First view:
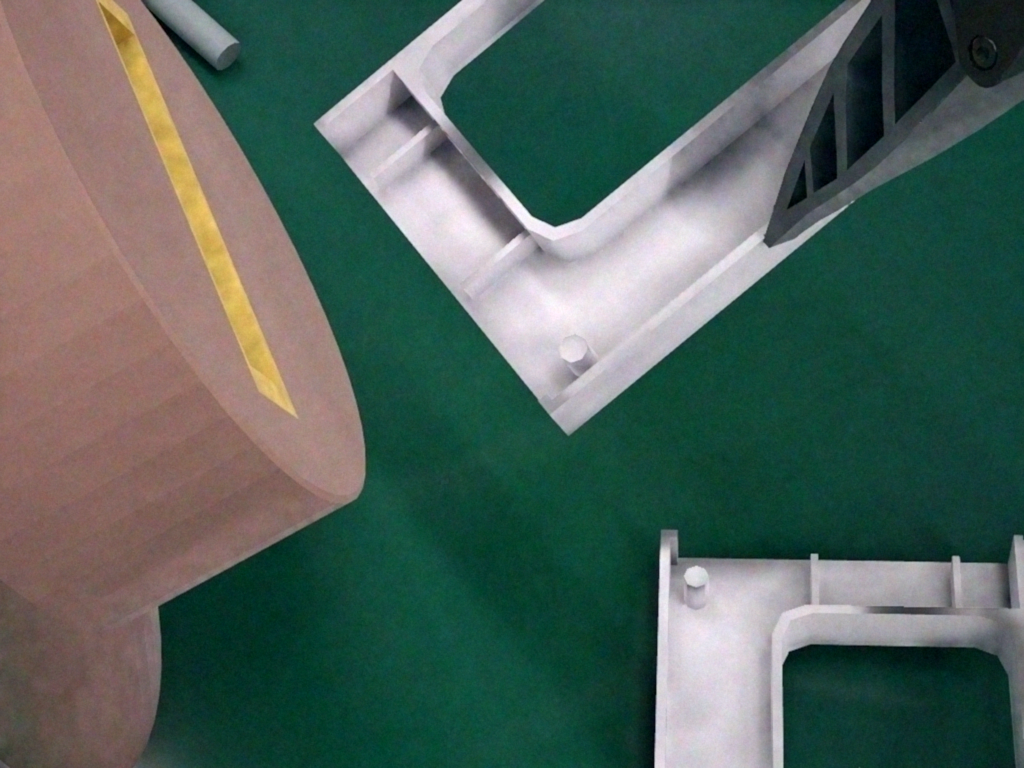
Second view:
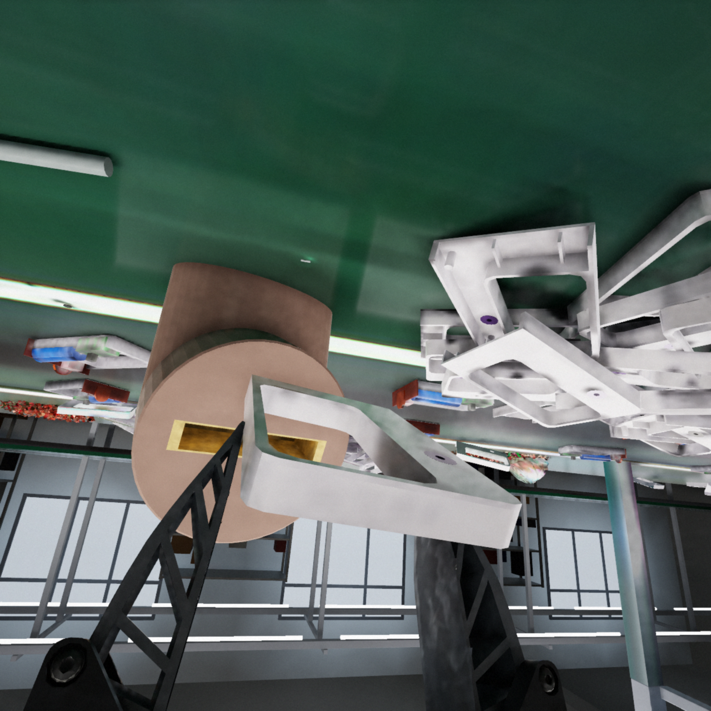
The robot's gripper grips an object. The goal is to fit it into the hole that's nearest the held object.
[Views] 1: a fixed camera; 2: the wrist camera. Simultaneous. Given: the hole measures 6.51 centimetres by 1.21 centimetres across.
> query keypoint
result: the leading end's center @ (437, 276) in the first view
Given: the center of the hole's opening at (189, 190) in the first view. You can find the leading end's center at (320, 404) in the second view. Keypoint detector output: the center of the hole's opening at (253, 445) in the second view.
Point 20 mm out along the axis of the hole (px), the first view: (307, 123)
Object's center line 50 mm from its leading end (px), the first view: (690, 67)
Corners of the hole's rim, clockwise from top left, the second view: (185, 423), (318, 441), (311, 463), (177, 449)
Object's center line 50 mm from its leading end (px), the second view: (347, 439)
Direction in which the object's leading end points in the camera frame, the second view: [-0.26, -0.11, 0.96]
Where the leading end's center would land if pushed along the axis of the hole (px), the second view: (303, 390)
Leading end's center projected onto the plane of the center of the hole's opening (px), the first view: (309, 347)
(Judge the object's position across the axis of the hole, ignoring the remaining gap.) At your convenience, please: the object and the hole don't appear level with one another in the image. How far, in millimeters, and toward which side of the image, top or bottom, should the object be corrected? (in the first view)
Toward the top, 29.1 mm
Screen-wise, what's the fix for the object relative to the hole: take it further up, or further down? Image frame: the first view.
Take it further up on the screen.
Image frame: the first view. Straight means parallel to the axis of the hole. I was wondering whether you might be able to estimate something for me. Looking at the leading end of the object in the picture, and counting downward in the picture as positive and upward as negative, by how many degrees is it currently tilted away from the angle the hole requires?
+10°
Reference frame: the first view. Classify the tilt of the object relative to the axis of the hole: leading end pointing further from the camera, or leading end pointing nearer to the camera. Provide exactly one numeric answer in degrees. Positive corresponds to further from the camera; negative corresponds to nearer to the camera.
-8
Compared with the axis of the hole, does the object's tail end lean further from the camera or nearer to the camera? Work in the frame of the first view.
Further
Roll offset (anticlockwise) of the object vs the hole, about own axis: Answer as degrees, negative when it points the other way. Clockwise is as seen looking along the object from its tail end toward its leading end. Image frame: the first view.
0
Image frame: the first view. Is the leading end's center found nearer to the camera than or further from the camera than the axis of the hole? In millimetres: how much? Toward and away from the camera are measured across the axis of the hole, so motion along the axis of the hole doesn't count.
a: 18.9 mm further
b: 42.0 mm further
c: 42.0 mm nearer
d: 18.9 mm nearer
a
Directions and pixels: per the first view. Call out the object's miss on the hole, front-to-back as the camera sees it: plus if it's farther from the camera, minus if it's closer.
+18.9 mm
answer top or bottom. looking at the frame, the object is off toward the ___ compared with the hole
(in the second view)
top
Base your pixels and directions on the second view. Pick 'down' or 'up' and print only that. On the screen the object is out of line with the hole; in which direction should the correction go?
down
